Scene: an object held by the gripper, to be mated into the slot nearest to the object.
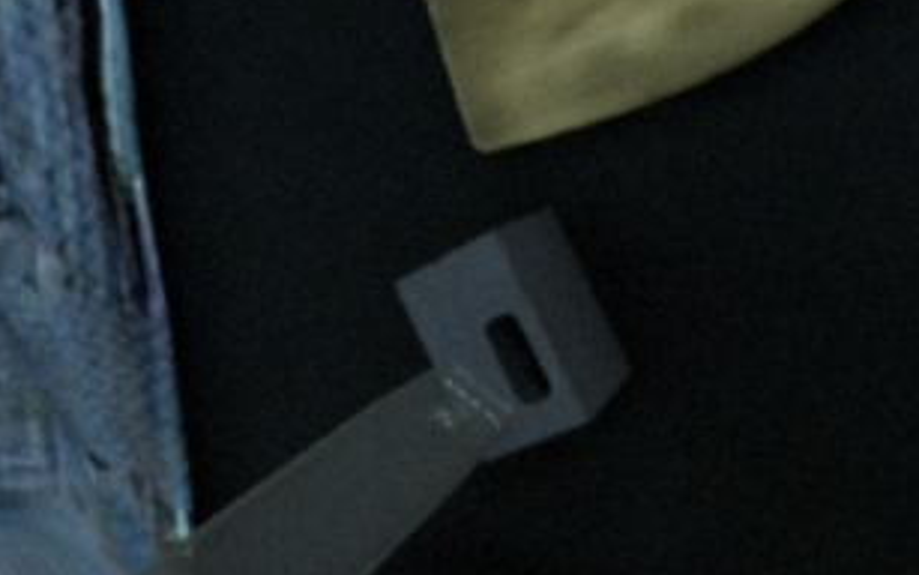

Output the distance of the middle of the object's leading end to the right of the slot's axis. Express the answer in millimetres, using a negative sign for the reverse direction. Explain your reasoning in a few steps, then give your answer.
Leading end at [476, 394], slot at [517, 359]
Gap along the axis ≈ 19.2 mm
Pushed straight in, it lands at [506, 370]
Its miss has a component of 10.7 px left
Scale that way ≈ 4.7 px/mm
Offset = 10.7 / 4.7 = 2.3 mm
=> -2.3

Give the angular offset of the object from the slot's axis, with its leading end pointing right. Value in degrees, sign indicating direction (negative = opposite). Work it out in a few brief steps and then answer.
Leading end at [476, 394]
50 mm back along its center line: [387, 464]
If it were straight, that would be at [366, 480]
The difference has a component of 20.2 px right
At about 6.18 px/mm, that's 20.2 / 6.18 = 3.3 mm
Its tail end leans asin(3.3 / 50) = 4° that way, so its leading end points left
=> -4

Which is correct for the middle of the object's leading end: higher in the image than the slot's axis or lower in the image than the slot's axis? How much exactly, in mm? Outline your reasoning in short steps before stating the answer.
Leading end at [476, 394], slot at [517, 359]
Gap along the axis ≈ 19.2 mm
Pushed straight in, it lands at [506, 370]
Its miss has a component of 11.9 px toward the bottom of the picture
Scale that way ≈ 4.63 px/mm
Offset = 11.9 / 4.63 = 2.6 mm
=> 2.6 mm lower

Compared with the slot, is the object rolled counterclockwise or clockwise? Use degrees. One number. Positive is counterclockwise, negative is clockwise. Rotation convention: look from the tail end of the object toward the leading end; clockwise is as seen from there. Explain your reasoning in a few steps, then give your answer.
Across its leading end, its midline runs from [440, 366] to [512, 423]
Matched to the slot, that would run from [456, 353] to [496, 435]
So it's rolled about 27° counterclockwise
=> 27

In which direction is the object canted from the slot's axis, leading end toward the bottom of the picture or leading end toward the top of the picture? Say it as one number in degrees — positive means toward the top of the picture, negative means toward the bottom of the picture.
-4

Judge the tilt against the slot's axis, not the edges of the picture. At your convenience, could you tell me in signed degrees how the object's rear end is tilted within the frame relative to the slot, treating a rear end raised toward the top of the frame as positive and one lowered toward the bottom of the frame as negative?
+4°

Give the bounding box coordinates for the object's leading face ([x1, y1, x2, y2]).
[437, 360, 516, 428]

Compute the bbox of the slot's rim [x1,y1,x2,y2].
[485, 313, 550, 405]

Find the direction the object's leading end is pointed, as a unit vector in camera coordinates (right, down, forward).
[0.41, -0.23, 0.88]

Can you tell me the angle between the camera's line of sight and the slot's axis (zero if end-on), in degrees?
22

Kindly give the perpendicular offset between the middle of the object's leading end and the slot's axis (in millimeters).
3.4
